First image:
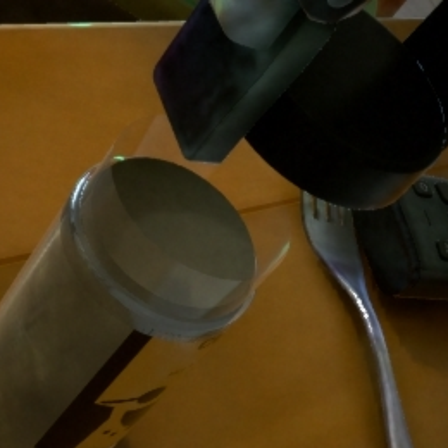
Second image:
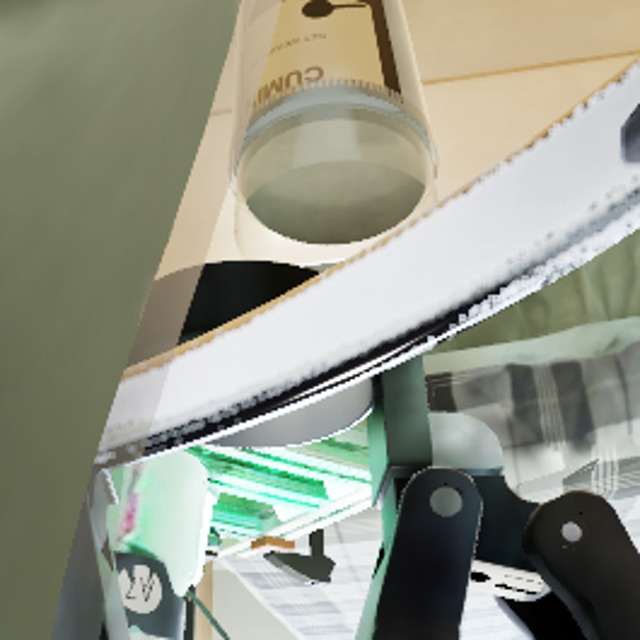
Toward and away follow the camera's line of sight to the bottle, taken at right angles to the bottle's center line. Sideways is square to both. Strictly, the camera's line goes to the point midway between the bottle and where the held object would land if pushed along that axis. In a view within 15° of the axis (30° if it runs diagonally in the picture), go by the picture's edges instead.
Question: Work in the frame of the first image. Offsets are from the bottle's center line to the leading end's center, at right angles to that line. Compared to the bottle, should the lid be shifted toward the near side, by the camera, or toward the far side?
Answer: Toward the near side, 16 mm.

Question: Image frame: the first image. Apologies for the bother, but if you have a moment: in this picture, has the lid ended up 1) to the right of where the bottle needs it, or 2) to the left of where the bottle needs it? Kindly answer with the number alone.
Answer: 1
